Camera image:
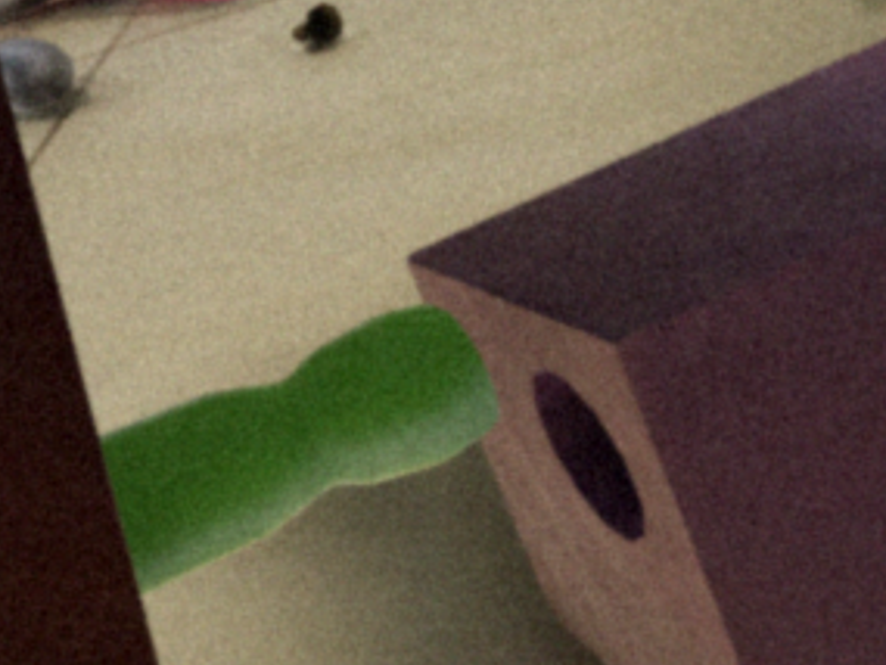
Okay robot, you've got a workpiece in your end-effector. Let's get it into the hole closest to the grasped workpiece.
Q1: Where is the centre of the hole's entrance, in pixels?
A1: [585, 454]

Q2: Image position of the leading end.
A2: [466, 362]

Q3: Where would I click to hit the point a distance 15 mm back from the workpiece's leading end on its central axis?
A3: [253, 456]

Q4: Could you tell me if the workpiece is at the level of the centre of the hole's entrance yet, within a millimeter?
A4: no

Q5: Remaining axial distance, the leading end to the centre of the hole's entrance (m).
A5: 0.0058 m

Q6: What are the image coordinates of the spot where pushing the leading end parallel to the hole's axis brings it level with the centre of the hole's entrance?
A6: [551, 325]

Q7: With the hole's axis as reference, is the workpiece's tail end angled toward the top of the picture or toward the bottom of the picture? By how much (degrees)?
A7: 0°

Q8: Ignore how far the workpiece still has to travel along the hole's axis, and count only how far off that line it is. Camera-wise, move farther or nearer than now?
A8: Farther

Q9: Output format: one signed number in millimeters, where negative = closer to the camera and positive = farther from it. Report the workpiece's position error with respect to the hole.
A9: -7.0

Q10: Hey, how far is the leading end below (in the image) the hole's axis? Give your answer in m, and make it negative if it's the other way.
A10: -0.0084

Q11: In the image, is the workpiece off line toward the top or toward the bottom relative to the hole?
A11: Toward the top
